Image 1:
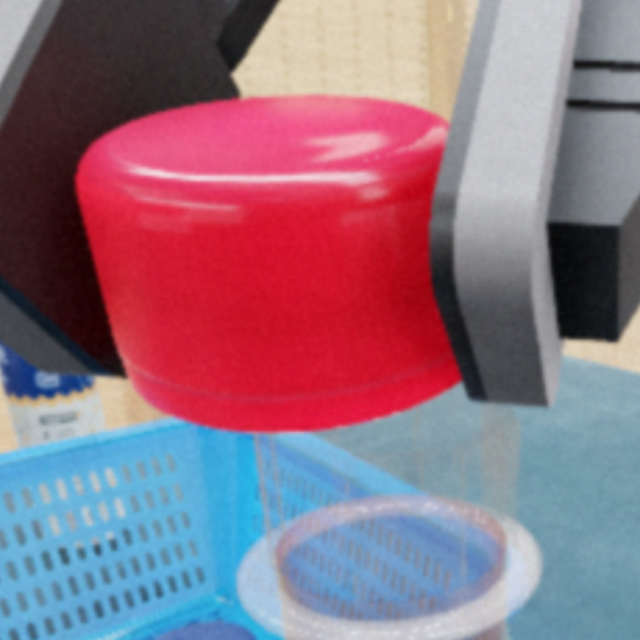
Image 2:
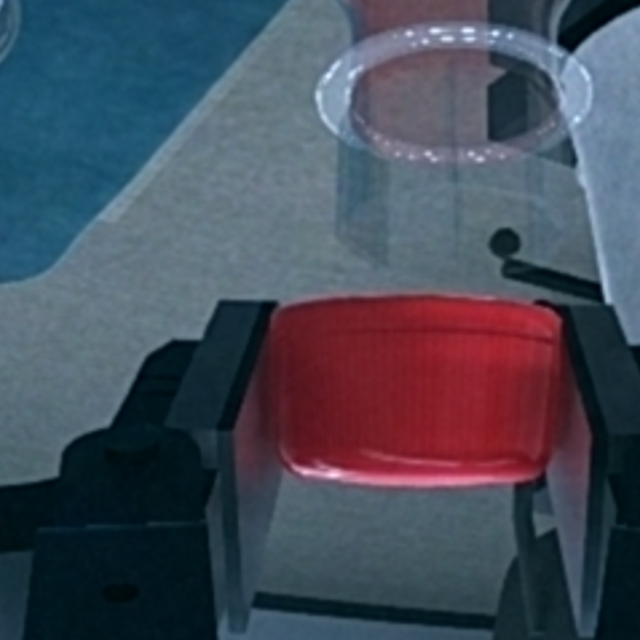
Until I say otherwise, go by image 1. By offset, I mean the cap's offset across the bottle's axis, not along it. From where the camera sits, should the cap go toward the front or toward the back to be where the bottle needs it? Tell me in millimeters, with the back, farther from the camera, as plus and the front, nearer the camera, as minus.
+2 mm

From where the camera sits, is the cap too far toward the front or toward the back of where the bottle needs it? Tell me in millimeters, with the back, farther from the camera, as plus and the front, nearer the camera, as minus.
-2 mm

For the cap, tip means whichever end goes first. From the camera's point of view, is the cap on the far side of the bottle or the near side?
The near side

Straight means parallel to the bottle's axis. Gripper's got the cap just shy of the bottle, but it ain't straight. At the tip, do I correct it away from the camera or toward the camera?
Toward

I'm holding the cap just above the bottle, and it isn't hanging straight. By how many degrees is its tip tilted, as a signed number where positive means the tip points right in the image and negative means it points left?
5.1°

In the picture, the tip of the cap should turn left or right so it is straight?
left

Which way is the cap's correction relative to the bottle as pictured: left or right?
Right

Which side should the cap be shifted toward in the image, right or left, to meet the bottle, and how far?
Right, 6 mm
